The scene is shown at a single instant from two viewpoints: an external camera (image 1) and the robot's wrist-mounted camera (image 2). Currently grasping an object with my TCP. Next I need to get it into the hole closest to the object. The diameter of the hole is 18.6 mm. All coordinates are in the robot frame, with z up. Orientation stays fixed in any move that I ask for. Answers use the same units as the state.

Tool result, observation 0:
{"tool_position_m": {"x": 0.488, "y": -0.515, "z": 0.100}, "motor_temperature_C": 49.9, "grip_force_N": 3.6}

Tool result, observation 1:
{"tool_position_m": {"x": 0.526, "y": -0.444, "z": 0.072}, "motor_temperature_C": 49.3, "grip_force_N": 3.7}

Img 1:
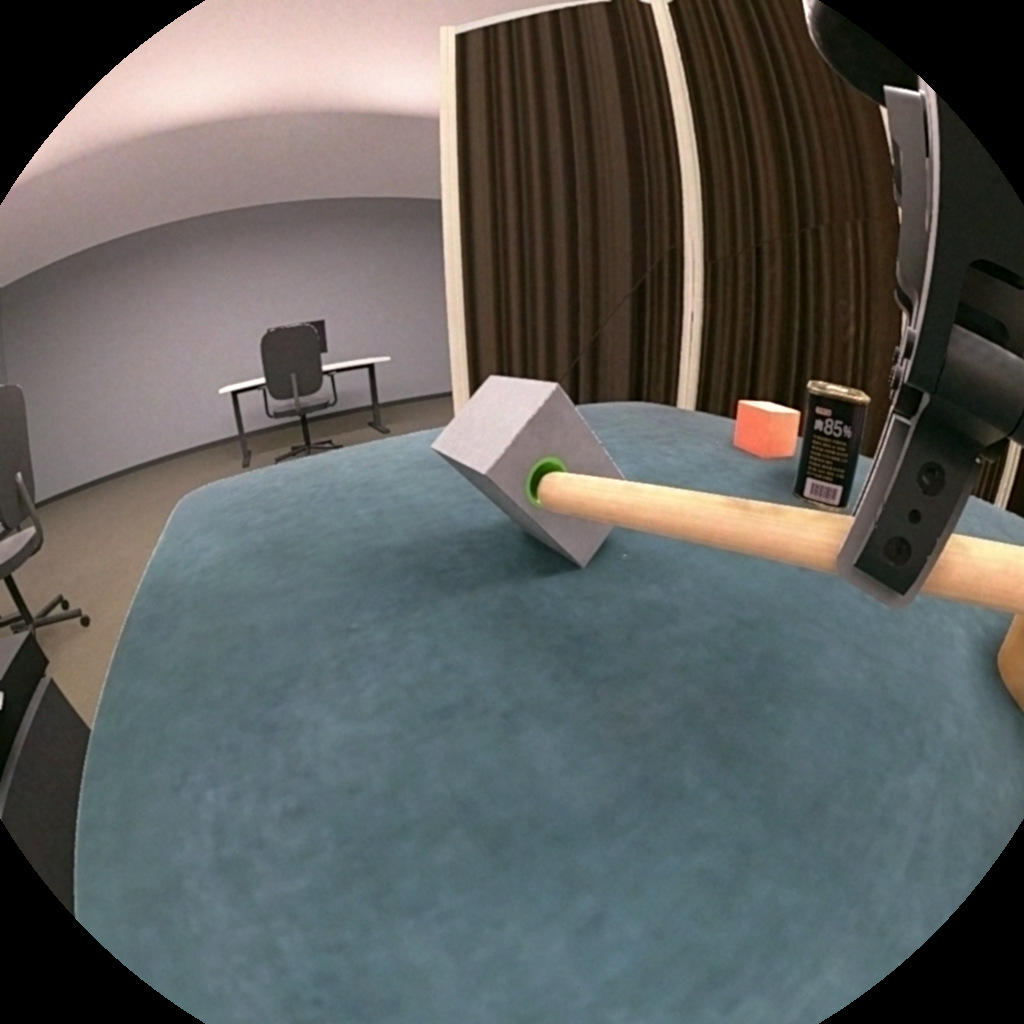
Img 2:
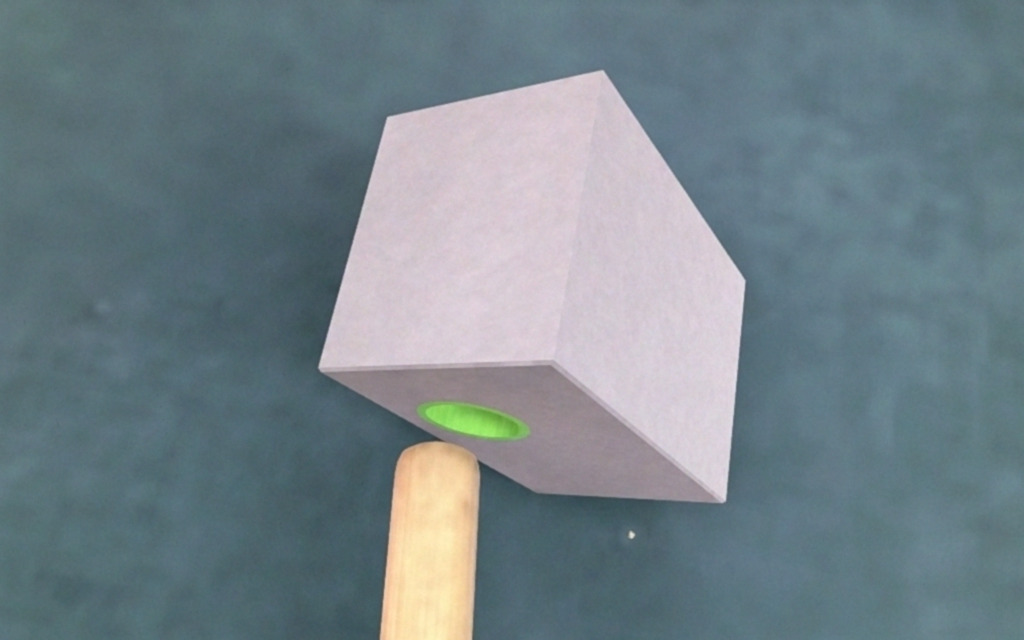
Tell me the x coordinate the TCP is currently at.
0.526 m
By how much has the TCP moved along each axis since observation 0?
{"x": 0.038, "y": 0.071, "z": -0.028}
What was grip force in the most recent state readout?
3.7 N
